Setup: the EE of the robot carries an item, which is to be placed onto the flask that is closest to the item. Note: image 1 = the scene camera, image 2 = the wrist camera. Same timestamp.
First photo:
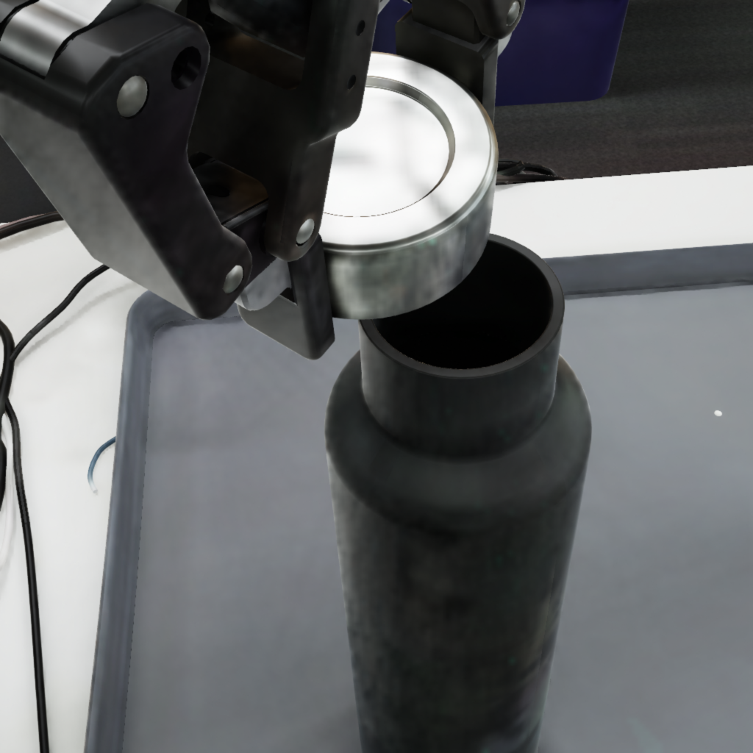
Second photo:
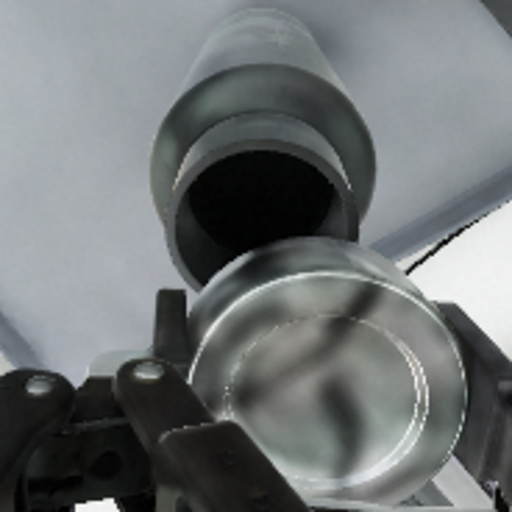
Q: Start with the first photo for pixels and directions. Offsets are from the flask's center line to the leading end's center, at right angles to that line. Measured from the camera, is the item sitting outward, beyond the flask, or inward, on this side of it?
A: Outward
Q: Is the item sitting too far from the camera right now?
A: Yes
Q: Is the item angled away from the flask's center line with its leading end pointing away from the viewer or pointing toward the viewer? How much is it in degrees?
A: 7.7° away
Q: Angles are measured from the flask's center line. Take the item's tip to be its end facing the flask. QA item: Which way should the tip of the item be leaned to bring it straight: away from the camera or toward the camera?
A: The tip should be leaned 7.7° toward the camera.
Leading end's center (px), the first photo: (361, 216)
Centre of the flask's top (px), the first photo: (460, 299)
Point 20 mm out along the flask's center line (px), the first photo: (461, 236)
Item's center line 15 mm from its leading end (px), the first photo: (359, 169)
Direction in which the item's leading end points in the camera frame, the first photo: [0.01, 0.54, 0.84]
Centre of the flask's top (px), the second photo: (259, 232)
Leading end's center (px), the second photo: (305, 354)
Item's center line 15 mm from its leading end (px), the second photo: (317, 386)
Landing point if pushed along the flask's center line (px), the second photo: (298, 301)
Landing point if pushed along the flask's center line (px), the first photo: (366, 297)
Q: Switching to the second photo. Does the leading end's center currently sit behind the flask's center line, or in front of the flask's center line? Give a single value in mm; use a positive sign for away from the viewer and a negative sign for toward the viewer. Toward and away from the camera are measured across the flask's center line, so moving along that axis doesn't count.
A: 20.6
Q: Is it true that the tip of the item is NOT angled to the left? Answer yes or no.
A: no
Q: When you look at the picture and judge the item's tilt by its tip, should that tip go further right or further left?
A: The tip should go further right.
